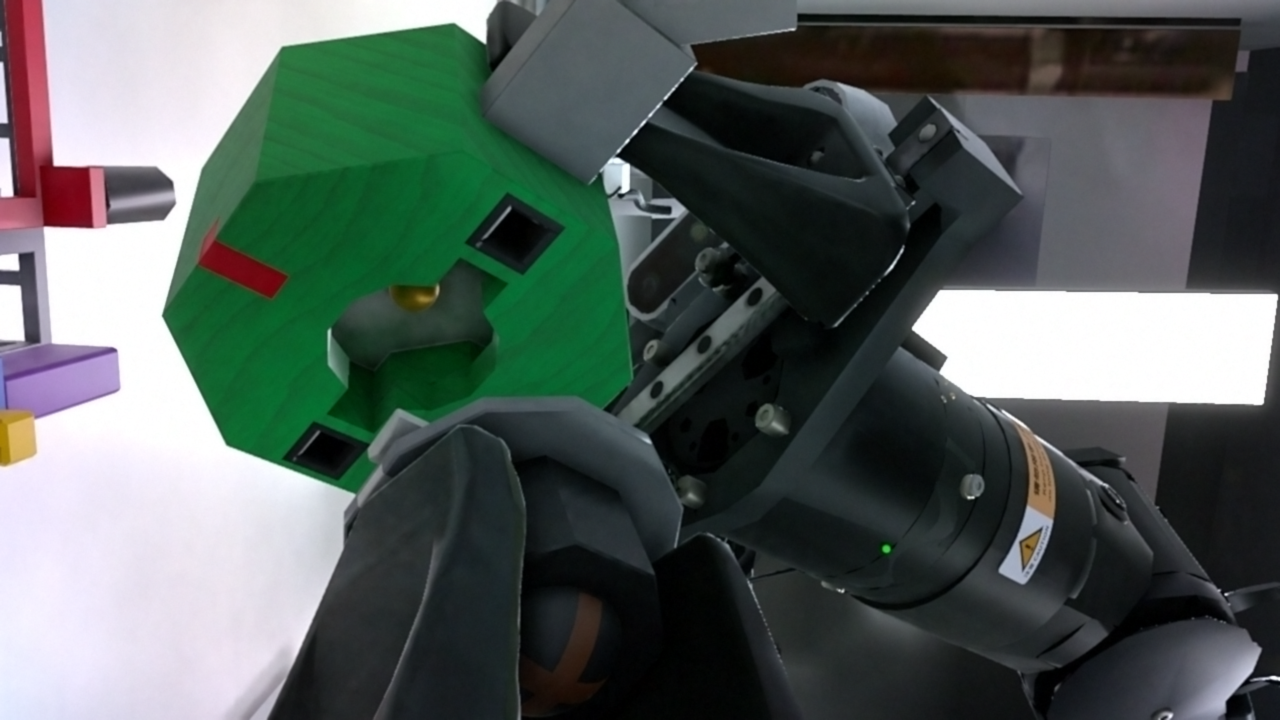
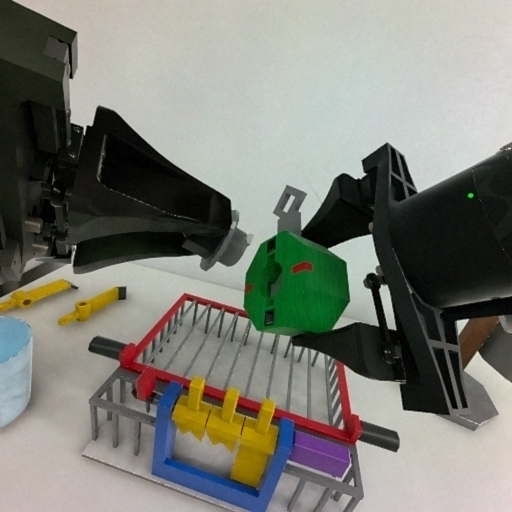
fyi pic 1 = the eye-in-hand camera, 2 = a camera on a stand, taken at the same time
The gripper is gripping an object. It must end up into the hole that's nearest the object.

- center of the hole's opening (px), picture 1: (415, 350)
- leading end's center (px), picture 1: (497, 478)
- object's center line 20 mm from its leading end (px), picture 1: (524, 575)
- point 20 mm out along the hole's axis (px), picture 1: (415, 445)
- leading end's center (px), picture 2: (239, 251)
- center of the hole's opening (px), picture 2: (270, 279)
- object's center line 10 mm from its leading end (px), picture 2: (225, 243)
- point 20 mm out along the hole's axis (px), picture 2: (246, 272)
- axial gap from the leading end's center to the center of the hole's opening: 30.1 mm
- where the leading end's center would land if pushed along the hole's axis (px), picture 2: (277, 263)
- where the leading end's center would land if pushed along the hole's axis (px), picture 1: (486, 330)

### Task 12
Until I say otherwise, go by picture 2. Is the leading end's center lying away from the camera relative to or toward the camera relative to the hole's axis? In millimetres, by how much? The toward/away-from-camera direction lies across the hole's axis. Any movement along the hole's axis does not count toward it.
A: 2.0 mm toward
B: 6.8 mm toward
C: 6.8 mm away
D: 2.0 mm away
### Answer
A

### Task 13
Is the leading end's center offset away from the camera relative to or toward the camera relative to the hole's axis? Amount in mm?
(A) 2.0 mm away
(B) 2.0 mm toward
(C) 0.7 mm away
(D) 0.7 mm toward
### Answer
B

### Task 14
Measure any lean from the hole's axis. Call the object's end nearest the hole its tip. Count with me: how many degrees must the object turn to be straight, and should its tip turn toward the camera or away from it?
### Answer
9 degrees, away from the camera.

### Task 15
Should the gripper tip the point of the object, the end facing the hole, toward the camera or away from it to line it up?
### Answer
Away from it

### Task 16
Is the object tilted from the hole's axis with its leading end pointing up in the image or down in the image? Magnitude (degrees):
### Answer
11° down

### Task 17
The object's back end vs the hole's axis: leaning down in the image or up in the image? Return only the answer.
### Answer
up

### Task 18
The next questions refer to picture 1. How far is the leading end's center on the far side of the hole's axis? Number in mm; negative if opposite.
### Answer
-3.5

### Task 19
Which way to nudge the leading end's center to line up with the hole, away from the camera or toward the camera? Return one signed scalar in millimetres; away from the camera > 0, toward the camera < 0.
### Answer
3.5
